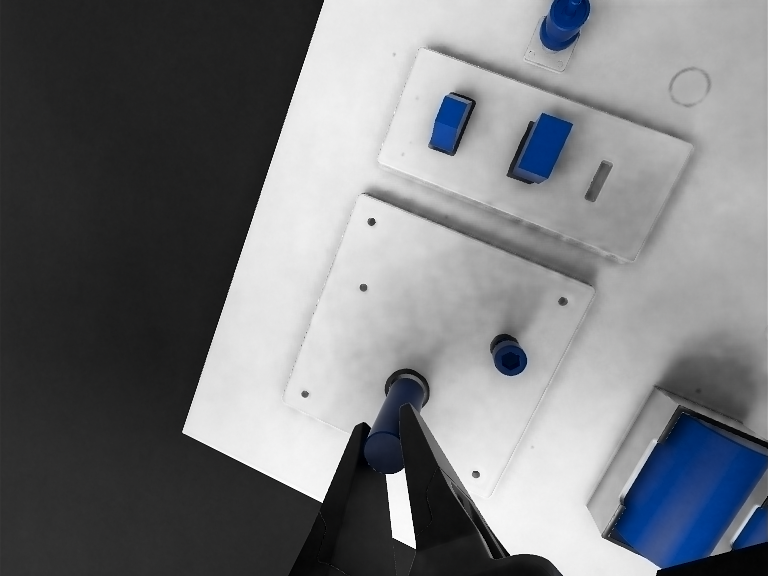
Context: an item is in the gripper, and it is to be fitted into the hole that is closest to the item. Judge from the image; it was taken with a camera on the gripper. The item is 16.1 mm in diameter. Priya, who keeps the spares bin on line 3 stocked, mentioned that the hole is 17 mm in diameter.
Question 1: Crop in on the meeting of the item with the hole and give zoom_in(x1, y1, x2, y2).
zoom_in(370, 360, 490, 480)
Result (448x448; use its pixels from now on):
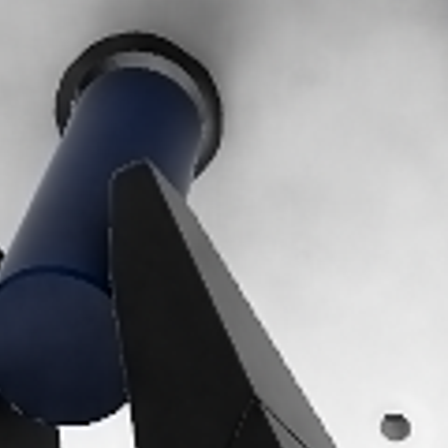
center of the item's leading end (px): x=138, y=126
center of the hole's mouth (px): x=138, y=116
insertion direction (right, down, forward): [0.16, -0.13, 0.98]
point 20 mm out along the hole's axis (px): x=119, y=184
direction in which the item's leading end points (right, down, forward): [0.21, -0.16, 0.97]
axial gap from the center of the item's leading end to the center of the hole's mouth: 2.5 mm
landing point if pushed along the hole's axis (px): x=140, y=118
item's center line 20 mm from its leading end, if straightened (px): x=119, y=197
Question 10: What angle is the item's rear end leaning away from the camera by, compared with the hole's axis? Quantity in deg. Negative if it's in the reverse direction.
2
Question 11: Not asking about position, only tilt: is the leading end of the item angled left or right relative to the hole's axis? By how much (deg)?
2 deg right
